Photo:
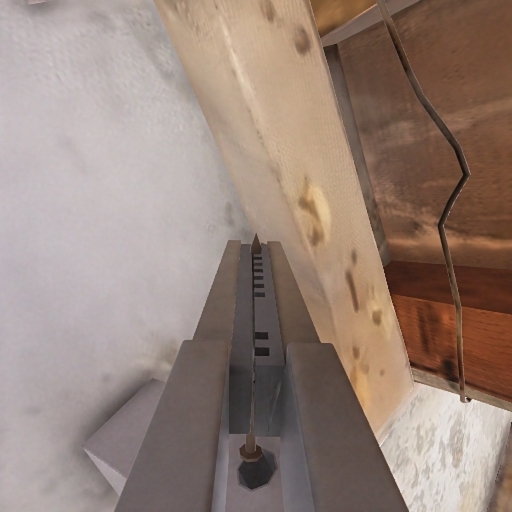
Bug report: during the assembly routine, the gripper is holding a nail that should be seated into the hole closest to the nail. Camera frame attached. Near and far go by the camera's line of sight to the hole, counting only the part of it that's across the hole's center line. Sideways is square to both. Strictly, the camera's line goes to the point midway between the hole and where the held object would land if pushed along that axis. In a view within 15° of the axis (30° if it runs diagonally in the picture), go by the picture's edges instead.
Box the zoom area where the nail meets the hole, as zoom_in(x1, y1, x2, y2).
zoom_in(130, 312, 330, 512)
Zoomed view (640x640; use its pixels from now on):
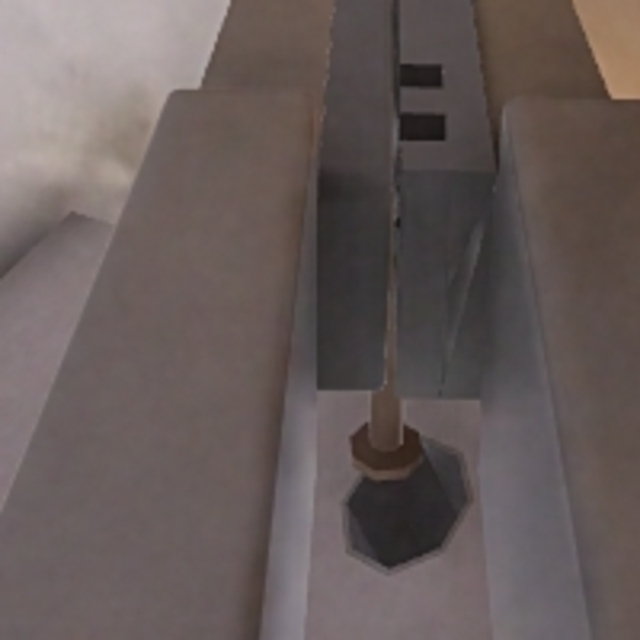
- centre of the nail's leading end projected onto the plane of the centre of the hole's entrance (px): (410, 500)
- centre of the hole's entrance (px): (405, 501)
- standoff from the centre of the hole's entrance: 0.6 cm

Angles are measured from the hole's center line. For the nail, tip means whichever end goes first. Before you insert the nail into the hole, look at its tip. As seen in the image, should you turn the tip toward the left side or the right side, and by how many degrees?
The right side, 24.8 degrees

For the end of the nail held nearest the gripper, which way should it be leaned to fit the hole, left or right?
left
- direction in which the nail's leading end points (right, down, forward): [-0.03, 0.99, 0.17]

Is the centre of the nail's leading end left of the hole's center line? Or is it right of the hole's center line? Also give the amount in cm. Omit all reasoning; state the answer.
0.0 cm
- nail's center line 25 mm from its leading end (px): (392, 186)
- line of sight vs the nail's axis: 51.1°

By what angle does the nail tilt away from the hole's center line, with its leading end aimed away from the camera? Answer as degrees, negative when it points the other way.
-2.3

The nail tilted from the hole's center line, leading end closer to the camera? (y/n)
yes
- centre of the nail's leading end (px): (385, 453)
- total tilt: 24.9°
